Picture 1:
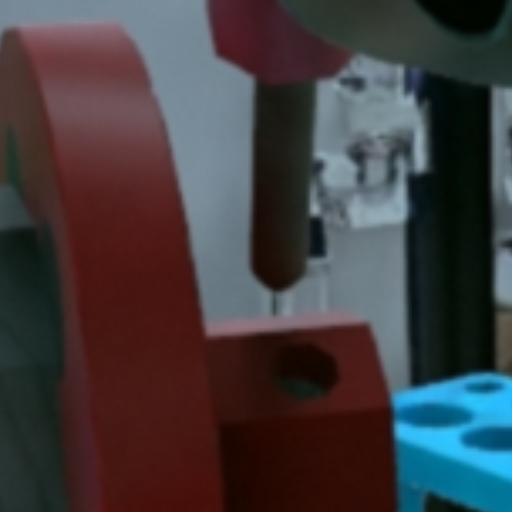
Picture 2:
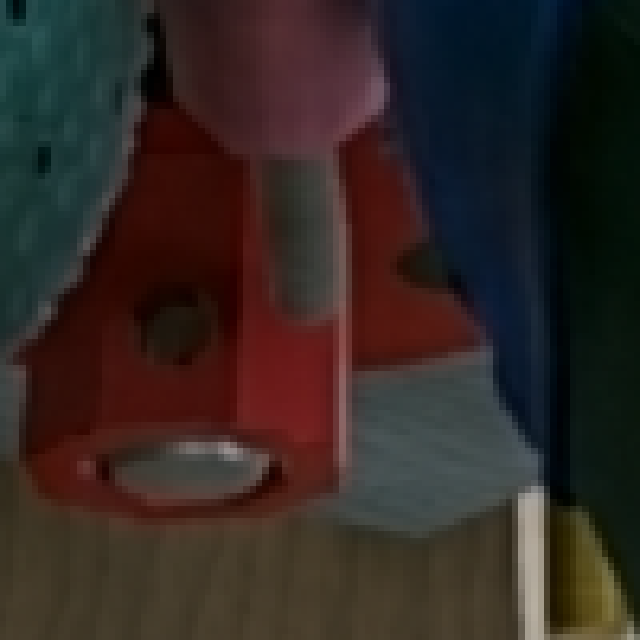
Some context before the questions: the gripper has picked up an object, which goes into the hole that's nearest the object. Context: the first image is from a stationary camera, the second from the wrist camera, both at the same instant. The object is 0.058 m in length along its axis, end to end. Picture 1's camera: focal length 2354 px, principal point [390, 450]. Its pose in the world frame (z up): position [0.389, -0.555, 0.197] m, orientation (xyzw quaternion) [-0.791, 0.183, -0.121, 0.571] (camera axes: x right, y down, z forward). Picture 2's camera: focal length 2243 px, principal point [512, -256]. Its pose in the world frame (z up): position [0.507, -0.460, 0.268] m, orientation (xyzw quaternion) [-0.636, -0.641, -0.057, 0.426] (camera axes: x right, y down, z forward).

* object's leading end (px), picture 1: [277, 278]
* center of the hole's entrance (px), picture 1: [304, 371]
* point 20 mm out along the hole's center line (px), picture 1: [332, 218]
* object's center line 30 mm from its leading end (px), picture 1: [287, 32]
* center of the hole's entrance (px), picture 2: [173, 323]
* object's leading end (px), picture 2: [308, 303]
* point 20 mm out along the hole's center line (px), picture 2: [139, 202]
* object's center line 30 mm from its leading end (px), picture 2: [285, 71]
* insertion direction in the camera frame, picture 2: [-0.02, 0.58, 0.82]
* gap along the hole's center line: 1 mm
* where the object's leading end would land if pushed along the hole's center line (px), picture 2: [309, 310]
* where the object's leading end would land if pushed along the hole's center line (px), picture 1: [276, 288]

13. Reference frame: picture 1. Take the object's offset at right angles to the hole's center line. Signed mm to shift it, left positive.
-4 mm

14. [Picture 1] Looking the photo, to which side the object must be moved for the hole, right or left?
Right

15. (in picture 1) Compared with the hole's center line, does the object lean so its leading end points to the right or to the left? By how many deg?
right, 4 degrees

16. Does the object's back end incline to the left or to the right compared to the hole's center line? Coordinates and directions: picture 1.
left

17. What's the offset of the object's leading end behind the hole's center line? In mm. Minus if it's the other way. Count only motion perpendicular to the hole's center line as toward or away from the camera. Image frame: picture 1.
+9
